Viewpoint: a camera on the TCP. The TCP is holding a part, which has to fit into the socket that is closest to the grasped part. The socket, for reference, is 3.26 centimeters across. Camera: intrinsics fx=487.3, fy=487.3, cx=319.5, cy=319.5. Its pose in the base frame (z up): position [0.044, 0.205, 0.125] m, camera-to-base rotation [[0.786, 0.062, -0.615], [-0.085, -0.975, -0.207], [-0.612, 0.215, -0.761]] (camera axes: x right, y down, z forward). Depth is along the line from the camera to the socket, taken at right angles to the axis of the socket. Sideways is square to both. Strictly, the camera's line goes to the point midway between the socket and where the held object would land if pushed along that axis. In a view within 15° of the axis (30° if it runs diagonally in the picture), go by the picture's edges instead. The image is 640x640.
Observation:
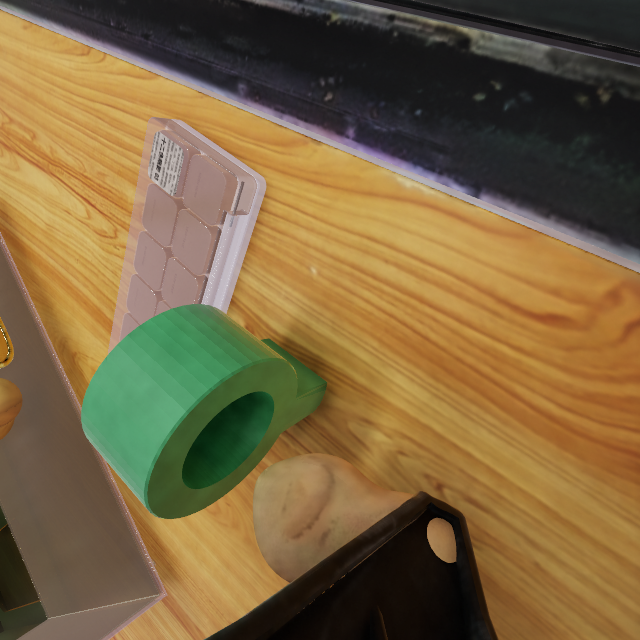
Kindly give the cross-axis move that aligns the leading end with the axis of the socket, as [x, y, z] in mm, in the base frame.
[0.7, 1.3, -0.7]
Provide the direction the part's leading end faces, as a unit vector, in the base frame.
[-0.86, 0.49, 0.17]
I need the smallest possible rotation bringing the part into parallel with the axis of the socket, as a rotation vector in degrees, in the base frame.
[-4, -8, 2]
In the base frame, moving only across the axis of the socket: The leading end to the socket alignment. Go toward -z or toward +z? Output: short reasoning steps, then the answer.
Move toward the bottom of the picture ≈ -1.4 mm, along [-0.29, -0.56, 0.78]
Move further from the camera ≈ -0.7 mm, along [-0.36, -0.69, -0.63]
z: -1.4 × 0.78 + -0.7 × -0.63 = -0.7 mm
Final answer: -z
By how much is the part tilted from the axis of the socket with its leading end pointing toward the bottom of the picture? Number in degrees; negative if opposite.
6
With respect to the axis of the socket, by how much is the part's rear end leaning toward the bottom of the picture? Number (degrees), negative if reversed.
-6
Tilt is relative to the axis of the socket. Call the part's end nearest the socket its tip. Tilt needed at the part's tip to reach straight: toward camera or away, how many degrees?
Away, 8°
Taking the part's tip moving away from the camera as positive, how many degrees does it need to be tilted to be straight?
8°
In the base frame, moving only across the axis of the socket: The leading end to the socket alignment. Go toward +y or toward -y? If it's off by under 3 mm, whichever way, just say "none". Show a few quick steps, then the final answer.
Move toward the bottom of the picture ≈ -1.4 mm, along [-0.29, -0.56, 0.78]
Move further from the camera ≈ -0.7 mm, along [-0.36, -0.69, -0.63]
y: -1.4 × -0.56 + -0.7 × -0.69 = 1.3 mm
Final answer: none
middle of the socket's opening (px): (231, 440)
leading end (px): (260, 475)
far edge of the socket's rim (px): (248, 456)
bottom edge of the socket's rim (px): (188, 487)
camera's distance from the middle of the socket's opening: 14.1 cm
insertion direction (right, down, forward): [-0.74, -0.51, 0.45]
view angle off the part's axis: 77°
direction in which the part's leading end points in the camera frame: [-0.82, -0.49, 0.30]
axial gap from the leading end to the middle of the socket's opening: 13.0 mm
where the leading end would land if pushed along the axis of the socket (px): (228, 445)
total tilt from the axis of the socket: 10°
